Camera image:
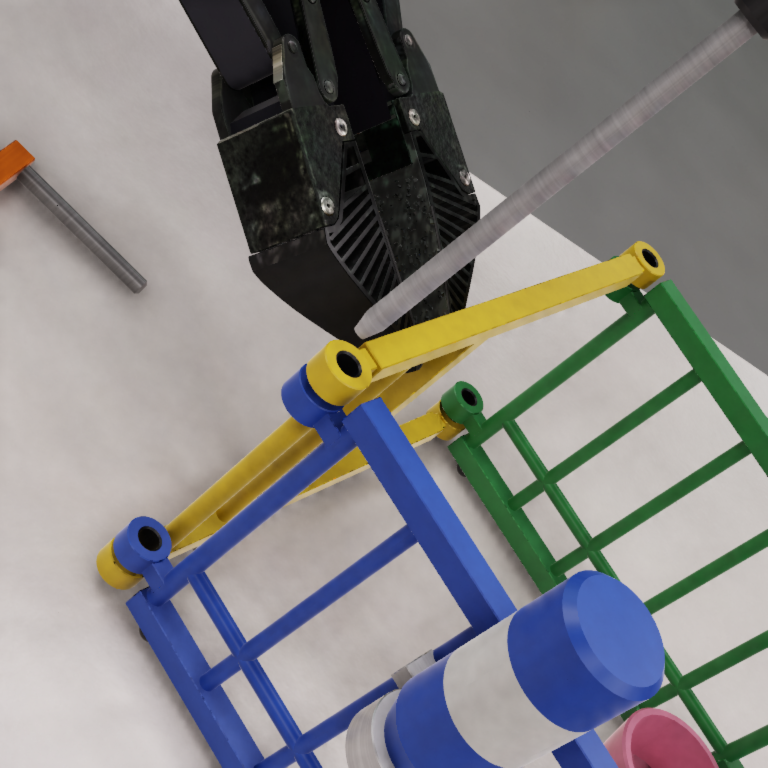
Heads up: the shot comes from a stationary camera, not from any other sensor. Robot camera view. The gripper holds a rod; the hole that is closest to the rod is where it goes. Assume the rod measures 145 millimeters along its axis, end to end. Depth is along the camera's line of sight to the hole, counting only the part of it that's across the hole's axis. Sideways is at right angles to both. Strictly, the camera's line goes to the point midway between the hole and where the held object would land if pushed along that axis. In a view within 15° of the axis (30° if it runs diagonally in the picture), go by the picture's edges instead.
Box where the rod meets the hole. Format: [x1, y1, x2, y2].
[270, 250, 440, 420]
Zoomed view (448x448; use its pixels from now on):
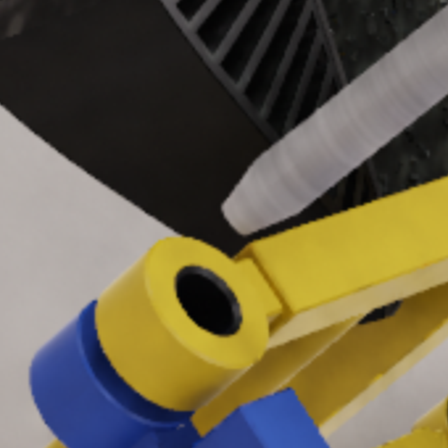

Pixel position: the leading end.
x=235, y=219

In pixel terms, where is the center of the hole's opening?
x=208, y=300

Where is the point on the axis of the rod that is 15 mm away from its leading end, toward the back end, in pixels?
x=361, y=118

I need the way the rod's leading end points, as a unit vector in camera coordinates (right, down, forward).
[-0.74, 0.58, 0.35]

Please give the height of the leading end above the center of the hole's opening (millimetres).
7.6

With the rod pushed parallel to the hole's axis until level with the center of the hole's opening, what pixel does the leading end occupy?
x=184, y=265

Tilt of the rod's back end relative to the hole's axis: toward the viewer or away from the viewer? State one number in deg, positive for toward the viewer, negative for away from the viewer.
-16

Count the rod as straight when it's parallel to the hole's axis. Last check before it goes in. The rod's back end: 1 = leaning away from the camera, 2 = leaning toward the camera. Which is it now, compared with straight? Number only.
1
